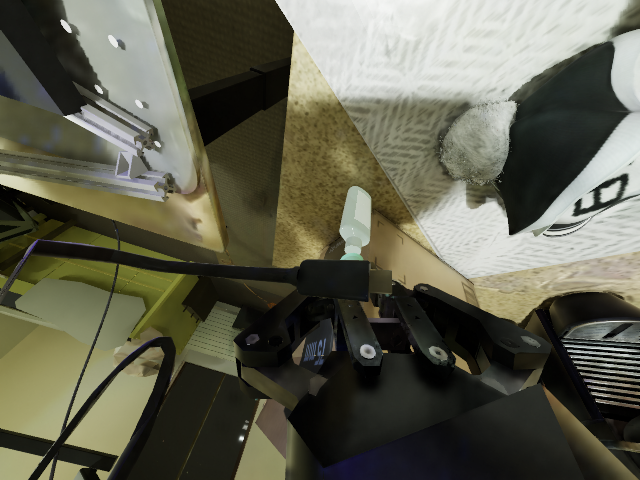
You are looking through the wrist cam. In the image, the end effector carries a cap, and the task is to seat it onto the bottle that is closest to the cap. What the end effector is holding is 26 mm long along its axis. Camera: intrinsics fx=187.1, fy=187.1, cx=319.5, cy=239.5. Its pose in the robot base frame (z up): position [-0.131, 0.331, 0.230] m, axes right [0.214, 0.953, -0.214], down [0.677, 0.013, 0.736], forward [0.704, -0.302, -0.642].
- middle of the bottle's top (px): (352, 250)
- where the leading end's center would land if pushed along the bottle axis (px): (353, 243)
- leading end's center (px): (351, 261)
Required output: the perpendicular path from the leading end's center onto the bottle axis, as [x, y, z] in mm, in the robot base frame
[11.8, -2.2, 0.0]
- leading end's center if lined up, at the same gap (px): (350, 268)
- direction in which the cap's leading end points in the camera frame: [0.00, -0.57, 0.82]
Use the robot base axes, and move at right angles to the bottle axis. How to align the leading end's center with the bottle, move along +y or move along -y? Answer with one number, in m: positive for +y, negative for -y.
-0.0022
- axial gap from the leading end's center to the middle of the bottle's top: 0.0232 m
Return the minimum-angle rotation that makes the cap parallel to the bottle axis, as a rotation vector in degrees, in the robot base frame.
[15, 11, 0]
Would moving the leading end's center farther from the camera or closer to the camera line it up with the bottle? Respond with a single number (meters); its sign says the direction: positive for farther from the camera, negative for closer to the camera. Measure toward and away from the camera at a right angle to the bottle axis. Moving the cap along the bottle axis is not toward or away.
0.0120
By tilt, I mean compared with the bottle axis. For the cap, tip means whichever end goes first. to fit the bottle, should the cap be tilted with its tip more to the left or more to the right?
right
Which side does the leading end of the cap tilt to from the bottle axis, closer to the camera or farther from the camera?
farther
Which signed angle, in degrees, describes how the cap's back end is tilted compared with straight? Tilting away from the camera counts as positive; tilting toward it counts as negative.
-14°
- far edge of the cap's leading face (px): (350, 270)
